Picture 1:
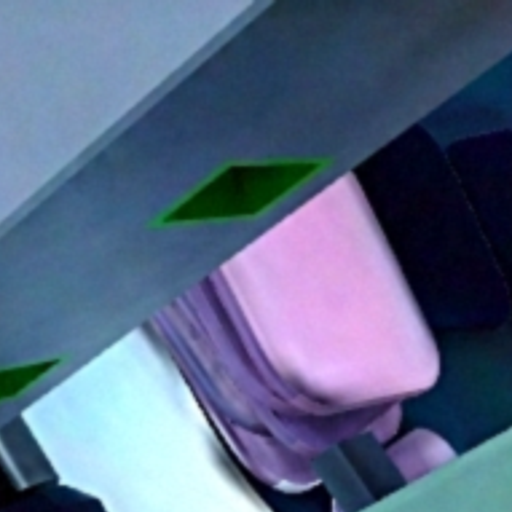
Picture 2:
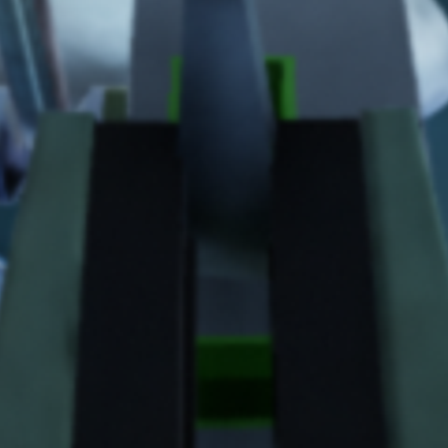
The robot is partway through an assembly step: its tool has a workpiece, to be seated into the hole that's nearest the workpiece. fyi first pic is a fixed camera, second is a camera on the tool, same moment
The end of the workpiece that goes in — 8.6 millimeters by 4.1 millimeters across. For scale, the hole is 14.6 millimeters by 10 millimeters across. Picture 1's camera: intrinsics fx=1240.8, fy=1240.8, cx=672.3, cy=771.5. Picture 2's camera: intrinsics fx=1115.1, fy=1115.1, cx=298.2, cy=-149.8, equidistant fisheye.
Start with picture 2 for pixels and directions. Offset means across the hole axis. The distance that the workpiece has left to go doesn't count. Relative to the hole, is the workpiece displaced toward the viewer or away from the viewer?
Away from the viewer
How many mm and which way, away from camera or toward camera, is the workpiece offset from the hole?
4.8 mm away from the camera.
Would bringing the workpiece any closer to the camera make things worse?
No
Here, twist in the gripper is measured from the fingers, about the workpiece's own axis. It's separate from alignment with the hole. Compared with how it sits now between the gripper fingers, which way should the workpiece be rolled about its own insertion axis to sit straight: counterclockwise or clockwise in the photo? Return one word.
counterclockwise
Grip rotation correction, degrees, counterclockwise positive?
+6°
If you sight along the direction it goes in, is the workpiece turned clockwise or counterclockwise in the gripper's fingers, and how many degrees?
Clockwise, 6 degrees
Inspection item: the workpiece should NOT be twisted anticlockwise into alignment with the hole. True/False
False
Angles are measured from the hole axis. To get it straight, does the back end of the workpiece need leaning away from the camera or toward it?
Away from the camera
